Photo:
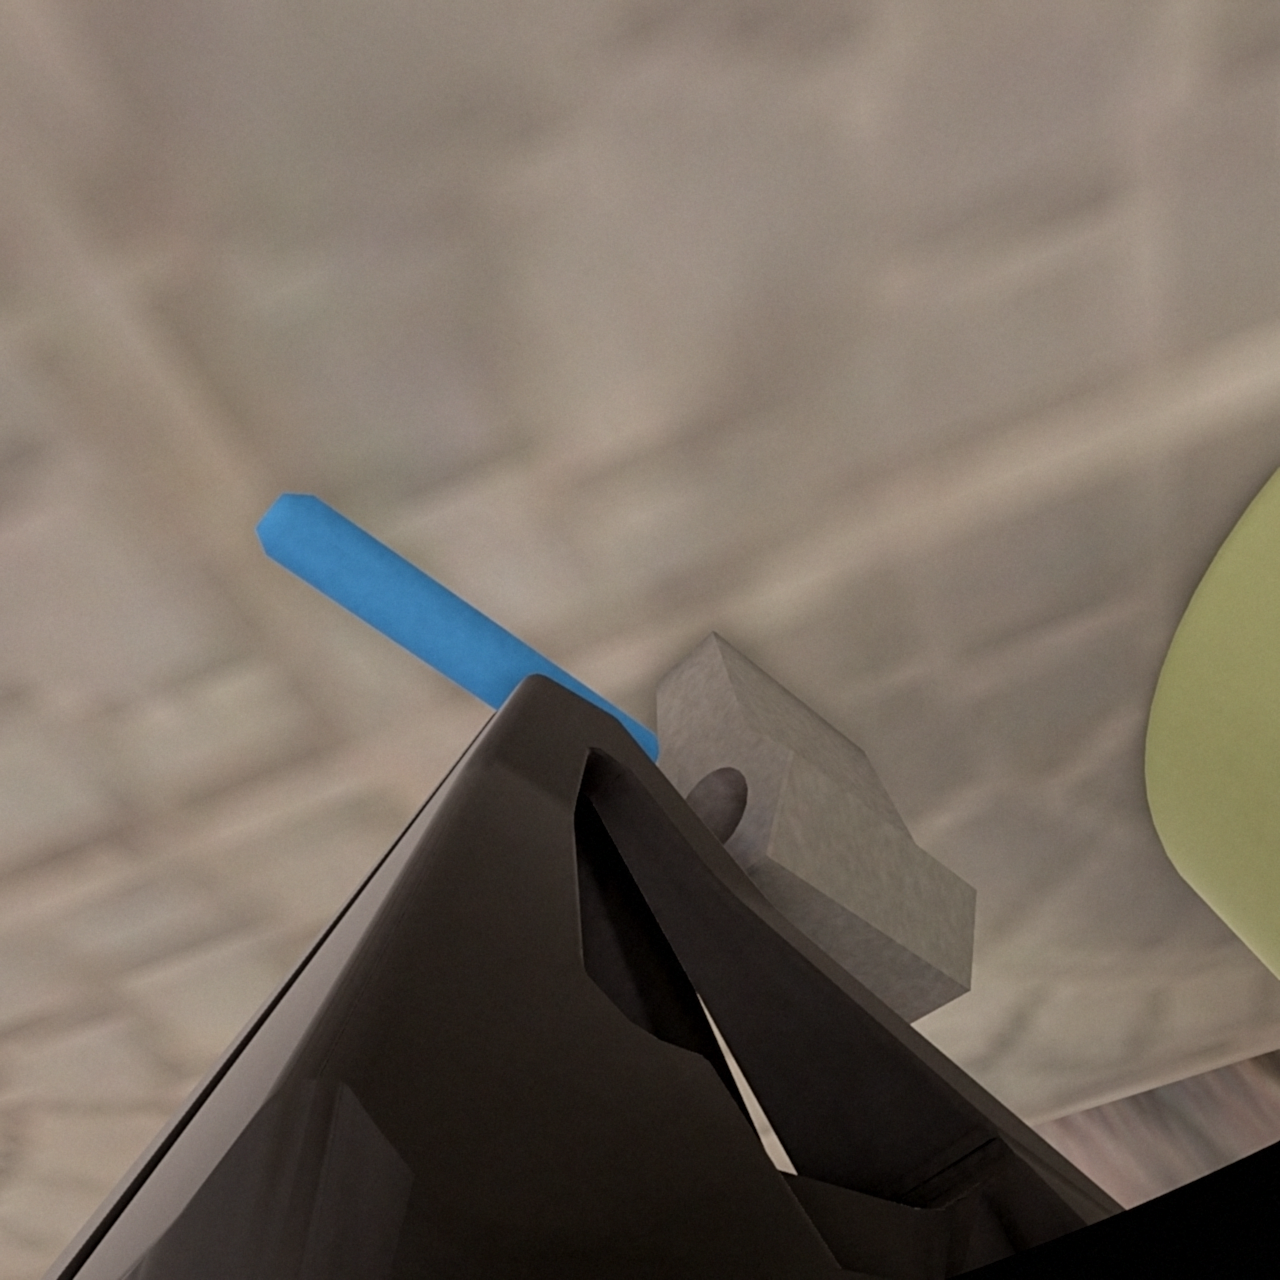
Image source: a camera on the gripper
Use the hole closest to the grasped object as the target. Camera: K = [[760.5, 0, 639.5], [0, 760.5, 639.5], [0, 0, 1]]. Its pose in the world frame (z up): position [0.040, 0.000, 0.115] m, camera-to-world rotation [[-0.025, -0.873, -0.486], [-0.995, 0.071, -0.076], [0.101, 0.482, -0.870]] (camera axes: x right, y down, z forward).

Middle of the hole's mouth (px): [709, 812]
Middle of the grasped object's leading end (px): [638, 764]
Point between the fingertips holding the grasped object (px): [553, 719]
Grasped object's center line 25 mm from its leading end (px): [495, 666]
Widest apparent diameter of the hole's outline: 102 px
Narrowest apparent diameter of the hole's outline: 58 px
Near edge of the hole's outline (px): [736, 829]
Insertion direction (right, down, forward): [0.73, 0.55, 0.39]
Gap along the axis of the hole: 8.4 mm
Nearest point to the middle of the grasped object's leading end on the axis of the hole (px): [664, 781]
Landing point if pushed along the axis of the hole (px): [681, 793]
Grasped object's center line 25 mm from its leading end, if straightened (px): [494, 668]

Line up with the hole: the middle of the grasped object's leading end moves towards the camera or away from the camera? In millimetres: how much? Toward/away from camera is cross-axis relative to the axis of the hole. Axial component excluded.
8.4 mm towards

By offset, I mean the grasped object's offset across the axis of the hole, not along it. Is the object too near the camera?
No

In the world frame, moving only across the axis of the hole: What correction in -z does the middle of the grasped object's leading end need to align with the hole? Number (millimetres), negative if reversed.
-7.5

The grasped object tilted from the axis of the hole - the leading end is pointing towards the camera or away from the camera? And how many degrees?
0°

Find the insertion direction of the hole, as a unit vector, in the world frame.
[-0.69, -0.72, 0.00]

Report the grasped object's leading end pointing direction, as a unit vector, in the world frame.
[-0.70, -0.71, 0.01]

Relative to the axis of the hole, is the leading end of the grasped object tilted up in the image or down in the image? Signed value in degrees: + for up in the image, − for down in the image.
-1
